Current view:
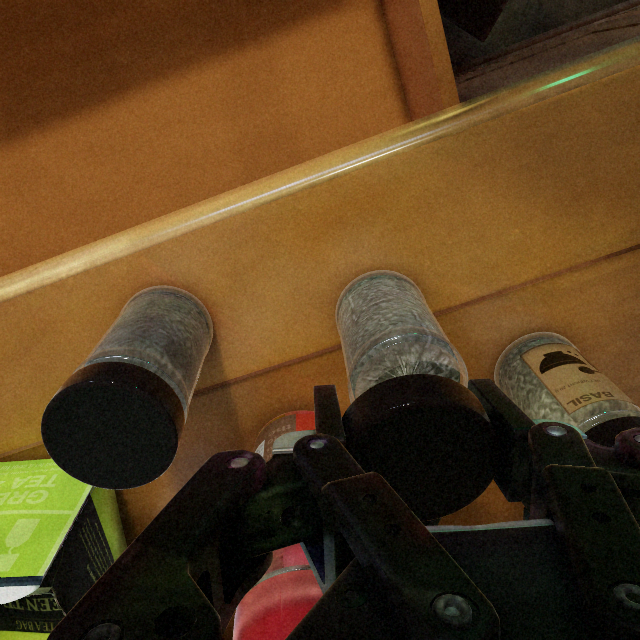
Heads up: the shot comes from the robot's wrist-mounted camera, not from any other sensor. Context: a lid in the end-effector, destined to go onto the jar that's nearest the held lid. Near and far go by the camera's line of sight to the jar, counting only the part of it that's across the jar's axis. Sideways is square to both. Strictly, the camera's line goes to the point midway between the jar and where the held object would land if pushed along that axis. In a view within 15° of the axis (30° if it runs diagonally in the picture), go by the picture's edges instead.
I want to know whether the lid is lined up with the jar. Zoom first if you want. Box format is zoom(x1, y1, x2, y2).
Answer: zoom(270, 290, 540, 560)
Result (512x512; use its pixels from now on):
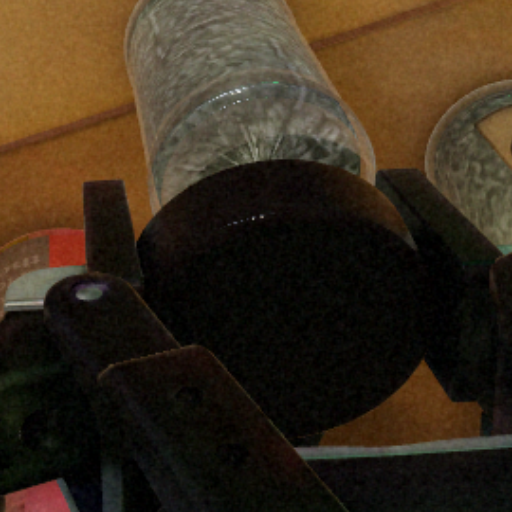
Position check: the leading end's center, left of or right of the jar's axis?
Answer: Left
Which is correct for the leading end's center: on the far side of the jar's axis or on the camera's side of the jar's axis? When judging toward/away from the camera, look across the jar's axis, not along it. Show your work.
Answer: Leading end at (268, 277), jar at (264, 189)
Gap along the axis ≈ 35.6 mm
Pushed straight on, it lands at (229, 162)
Its miss has a component of 36.6 px towards the camera
Scale that way ≈ 4.47 px/mm
Offset = 36.6 / 4.47 = 8.2 mm
So: Camera's side
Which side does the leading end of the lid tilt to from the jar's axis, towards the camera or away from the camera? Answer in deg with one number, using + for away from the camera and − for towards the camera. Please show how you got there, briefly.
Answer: Leading end at (268, 277)
10 mm back along its center line: (281, 322)
If it were straight, that would be at (282, 318)
The difference has a component of 3.5 px away from the camera
At about 5.38 px/mm, that's 3.5 / 5.38 = 0.7 mm
Its back end leans asin(0.7 / 10) = 4° that way, so its leading end points towards the camera
So: -4
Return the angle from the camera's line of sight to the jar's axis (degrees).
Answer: 34°
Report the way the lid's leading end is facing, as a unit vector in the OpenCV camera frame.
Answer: [-0.05, -0.47, 0.88]
